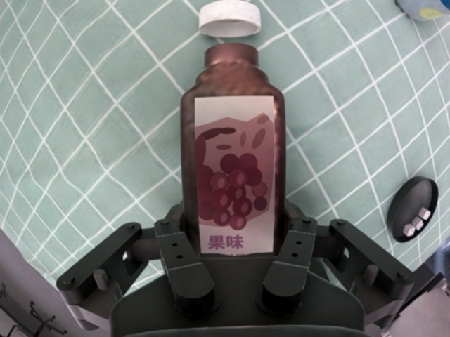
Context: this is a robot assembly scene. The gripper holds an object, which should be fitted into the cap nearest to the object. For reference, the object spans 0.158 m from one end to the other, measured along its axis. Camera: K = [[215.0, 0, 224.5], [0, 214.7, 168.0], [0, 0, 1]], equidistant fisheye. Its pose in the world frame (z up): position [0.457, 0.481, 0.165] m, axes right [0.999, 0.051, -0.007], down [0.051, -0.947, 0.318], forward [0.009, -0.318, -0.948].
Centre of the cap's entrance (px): (230, 29)
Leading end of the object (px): (231, 54)
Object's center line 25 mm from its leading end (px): (232, 89)
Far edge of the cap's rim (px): (230, 36)
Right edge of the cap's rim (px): (257, 29)
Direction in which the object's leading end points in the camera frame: [-0.03, -1.00, -0.08]
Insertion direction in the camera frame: [-0.02, -0.95, -0.32]
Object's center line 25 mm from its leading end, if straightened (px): (232, 91)
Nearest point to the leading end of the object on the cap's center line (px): (230, 54)
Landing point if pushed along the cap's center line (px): (230, 29)
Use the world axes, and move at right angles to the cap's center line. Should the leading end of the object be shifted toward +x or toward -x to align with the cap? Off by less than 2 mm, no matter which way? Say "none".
none
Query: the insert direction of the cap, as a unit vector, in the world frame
[-0.07, 1.00, 0.00]
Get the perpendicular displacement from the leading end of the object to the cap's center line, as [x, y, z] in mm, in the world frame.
[-0.3, 0.0, 0.1]
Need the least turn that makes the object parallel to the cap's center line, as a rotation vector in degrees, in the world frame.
[14, 1, 0]
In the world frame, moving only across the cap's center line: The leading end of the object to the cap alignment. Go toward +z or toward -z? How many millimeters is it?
Unclear from this view: probably between 8.0 mm -z and 2.0 mm +z. I'd look again from closer, or from another side.
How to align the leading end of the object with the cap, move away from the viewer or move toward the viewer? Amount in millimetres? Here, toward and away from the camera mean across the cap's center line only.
Can't tell exactly from this view: probably between 6.0 mm toward and 4.0 mm away. A closer look or another angle would help.
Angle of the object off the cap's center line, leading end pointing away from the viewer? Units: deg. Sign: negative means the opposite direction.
14
